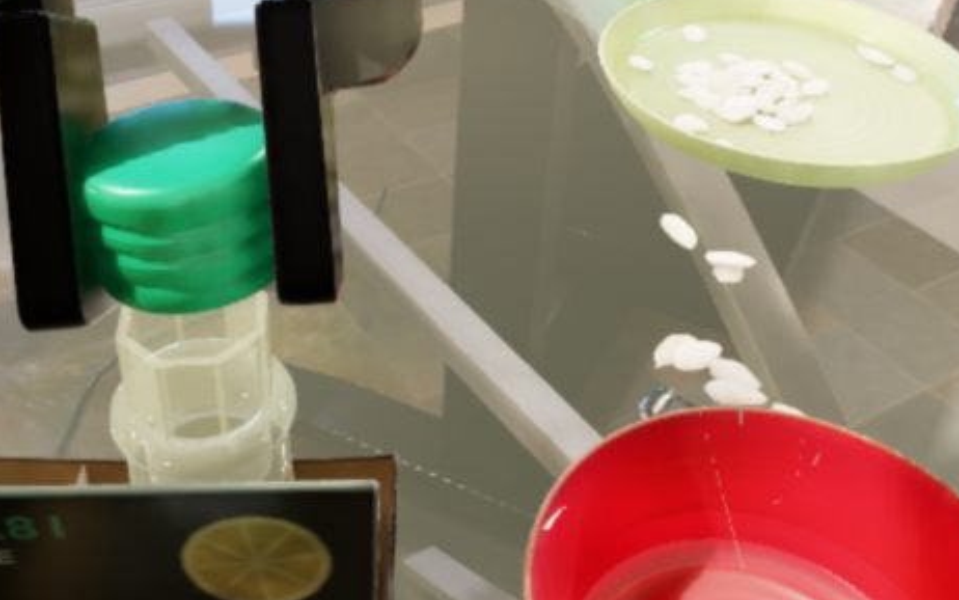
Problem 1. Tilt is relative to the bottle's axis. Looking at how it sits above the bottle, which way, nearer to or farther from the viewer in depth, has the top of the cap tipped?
Away from the viewer
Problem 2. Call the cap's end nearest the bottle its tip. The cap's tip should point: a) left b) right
a
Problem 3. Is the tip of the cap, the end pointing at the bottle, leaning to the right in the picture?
Yes
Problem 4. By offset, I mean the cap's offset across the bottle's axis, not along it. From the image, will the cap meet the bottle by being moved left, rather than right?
Yes
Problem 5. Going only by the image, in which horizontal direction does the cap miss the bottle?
Rightward
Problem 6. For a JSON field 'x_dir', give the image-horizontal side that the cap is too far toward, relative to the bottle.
right
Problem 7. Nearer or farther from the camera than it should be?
farther
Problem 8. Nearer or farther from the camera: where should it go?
nearer
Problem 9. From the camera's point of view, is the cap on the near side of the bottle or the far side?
The far side.
